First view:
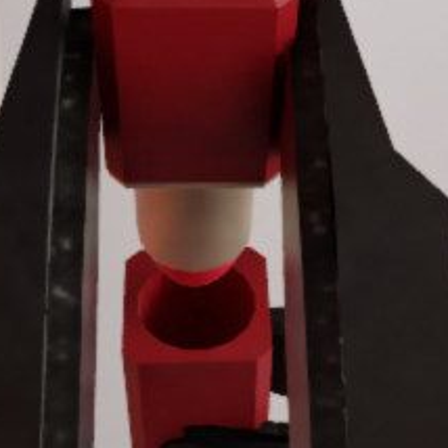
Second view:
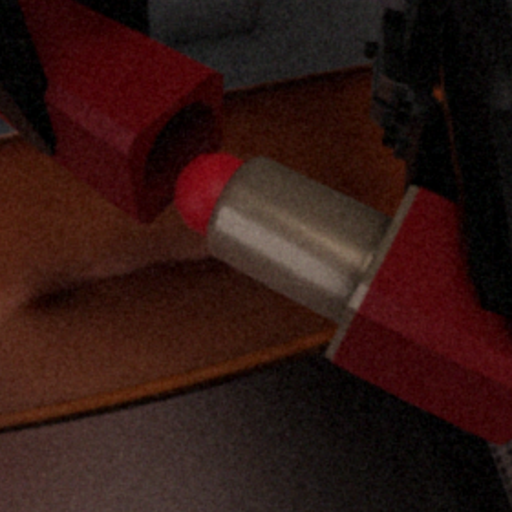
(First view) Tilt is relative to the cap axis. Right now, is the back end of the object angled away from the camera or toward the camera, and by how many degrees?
Toward the camera, 5 degrees
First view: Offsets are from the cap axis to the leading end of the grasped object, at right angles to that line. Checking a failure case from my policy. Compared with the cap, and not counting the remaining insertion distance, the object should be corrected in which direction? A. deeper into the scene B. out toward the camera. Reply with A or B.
B
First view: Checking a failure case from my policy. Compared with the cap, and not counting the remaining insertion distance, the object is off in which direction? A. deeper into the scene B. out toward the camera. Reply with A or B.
A
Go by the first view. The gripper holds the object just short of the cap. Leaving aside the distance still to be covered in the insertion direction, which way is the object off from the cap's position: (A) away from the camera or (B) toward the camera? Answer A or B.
A
